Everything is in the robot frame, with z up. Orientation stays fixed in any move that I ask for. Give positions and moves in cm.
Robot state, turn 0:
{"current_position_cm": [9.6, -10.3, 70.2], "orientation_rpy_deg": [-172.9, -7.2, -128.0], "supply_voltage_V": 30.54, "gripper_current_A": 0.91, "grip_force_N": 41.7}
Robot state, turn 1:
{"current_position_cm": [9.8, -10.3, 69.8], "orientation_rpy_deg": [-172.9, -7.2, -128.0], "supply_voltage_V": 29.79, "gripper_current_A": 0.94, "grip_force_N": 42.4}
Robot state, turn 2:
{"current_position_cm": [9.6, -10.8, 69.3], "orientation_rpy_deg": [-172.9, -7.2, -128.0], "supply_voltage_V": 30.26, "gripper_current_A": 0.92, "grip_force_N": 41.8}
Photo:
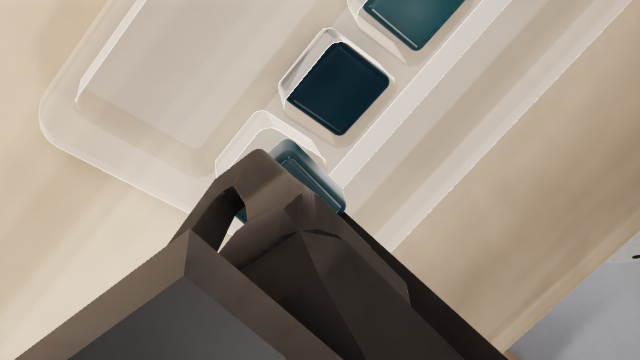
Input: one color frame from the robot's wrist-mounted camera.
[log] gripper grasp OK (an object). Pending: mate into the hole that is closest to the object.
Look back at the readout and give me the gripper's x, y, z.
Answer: [9.6, -10.8, 69.3]

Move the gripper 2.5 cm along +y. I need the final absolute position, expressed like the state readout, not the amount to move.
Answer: [9.6, -8.3, 69.3]

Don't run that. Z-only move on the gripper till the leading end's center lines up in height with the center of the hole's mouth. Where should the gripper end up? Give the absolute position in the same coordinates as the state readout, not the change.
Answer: [9.6, -10.8, 67.7]
